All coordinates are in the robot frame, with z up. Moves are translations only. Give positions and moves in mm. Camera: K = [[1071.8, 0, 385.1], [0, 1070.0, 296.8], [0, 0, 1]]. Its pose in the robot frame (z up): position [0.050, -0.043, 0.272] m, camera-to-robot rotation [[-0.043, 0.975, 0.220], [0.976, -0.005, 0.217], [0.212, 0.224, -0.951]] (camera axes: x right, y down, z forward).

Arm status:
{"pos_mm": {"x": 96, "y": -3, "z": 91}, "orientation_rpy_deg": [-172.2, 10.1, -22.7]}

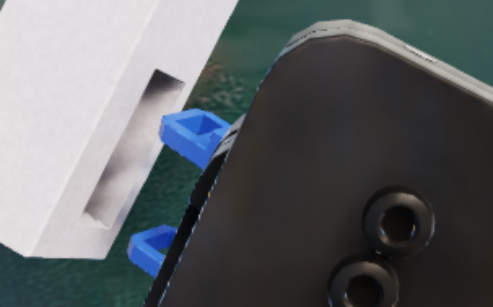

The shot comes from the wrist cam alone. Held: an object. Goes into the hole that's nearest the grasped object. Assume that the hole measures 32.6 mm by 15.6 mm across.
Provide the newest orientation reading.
[-172.2, 10.1, -22.7]

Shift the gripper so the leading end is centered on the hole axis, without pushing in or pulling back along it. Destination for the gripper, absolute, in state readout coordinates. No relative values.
{"x": 94, "y": -2, "z": 92}
